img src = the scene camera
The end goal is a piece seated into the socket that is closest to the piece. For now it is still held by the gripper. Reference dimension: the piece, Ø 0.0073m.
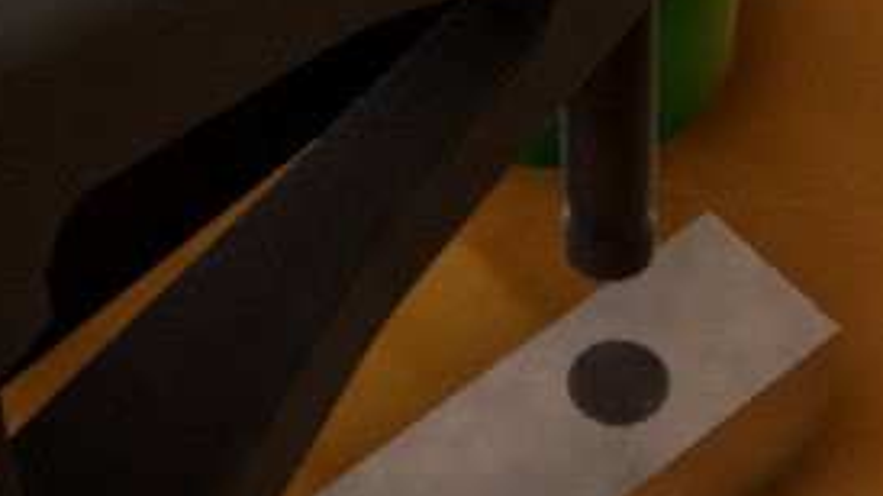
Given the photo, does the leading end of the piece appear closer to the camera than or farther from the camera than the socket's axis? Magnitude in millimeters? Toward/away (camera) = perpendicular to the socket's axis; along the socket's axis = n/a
farther, 0.2 mm
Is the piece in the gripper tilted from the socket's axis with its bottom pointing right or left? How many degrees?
right, 2°
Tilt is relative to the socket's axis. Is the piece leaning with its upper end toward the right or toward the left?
Its upper end is leaning toward the left.
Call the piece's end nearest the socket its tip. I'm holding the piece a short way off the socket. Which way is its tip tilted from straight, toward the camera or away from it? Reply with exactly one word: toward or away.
toward
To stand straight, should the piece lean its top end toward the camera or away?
toward
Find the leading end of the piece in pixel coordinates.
(609, 252)
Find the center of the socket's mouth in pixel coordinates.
(618, 382)
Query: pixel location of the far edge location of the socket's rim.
(620, 339)
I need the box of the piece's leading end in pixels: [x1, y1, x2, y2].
[563, 218, 655, 287]
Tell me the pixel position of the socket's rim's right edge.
(670, 384)
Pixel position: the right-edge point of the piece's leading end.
(656, 254)
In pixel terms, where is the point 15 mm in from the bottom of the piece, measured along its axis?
(608, 122)
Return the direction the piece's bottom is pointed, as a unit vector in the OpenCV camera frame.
[-0.13, 0.58, 0.80]
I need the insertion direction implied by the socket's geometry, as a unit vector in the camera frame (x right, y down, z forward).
[-0.17, 0.49, 0.85]
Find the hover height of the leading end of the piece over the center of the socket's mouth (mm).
19.1 mm
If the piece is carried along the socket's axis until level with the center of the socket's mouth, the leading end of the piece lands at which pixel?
(605, 379)
